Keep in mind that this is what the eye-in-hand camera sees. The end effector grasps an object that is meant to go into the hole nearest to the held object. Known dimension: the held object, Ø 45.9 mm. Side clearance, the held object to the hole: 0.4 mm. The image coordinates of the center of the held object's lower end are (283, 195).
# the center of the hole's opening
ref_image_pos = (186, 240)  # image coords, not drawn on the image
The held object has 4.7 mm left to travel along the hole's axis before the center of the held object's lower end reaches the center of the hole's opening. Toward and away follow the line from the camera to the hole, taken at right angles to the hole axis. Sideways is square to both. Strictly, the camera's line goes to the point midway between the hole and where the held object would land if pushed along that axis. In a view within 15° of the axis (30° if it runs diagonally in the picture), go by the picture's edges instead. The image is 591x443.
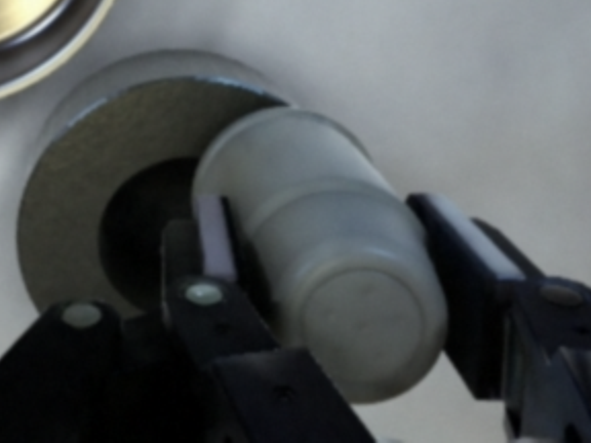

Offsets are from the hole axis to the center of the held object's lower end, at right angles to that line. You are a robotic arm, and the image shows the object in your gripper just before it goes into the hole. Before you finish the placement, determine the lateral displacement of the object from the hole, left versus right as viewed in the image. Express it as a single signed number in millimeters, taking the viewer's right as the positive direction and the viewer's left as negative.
+27 mm
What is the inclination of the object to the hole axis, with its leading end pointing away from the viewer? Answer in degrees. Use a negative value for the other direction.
9
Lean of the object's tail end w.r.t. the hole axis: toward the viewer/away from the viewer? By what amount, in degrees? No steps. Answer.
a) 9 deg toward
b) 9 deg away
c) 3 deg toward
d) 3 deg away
a
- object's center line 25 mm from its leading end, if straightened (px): (311, 243)
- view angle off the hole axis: 28 deg
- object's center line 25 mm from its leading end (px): (303, 229)
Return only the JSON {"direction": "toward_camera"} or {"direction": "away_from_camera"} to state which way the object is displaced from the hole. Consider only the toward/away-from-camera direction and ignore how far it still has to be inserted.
{"direction": "toward_camera"}
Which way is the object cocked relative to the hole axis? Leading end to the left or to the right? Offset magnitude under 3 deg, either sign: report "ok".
ok
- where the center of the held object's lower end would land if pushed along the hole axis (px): (278, 188)
